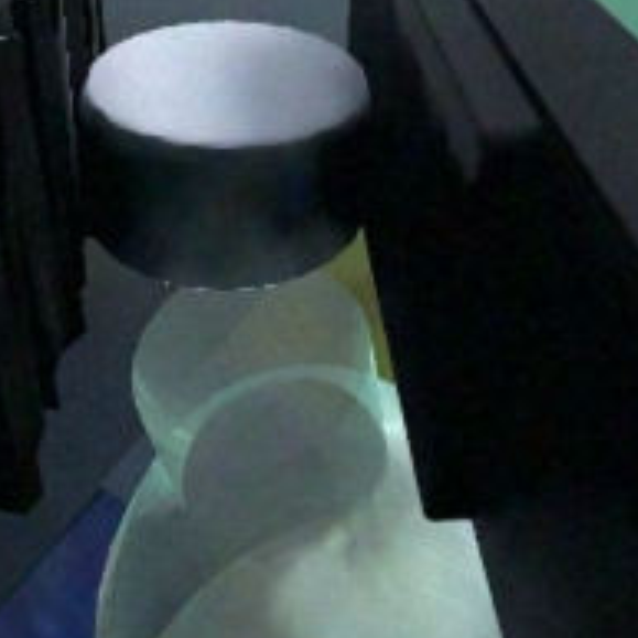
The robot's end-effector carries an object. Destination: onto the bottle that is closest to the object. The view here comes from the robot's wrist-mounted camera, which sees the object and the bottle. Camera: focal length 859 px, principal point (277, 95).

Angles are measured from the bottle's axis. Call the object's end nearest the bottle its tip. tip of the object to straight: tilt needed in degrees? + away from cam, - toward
+9°
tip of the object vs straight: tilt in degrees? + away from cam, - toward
-9°
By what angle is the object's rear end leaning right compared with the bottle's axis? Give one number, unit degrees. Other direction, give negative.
13
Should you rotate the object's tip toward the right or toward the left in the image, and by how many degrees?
Toward the right, 13°
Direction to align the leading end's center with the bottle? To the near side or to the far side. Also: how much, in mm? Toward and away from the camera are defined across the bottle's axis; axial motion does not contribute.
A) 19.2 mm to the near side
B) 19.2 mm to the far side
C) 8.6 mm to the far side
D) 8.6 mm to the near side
D
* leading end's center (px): (227, 210)
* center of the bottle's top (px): (250, 352)
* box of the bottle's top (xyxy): [131, 258, 372, 469]
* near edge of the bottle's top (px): (281, 463)
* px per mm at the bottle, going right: 11.1
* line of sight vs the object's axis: 56°
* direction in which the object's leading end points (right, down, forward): [-0.02, 0.89, 0.45]
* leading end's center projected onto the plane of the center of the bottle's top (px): (246, 277)
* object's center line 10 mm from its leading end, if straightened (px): (204, 127)
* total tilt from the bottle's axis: 16°
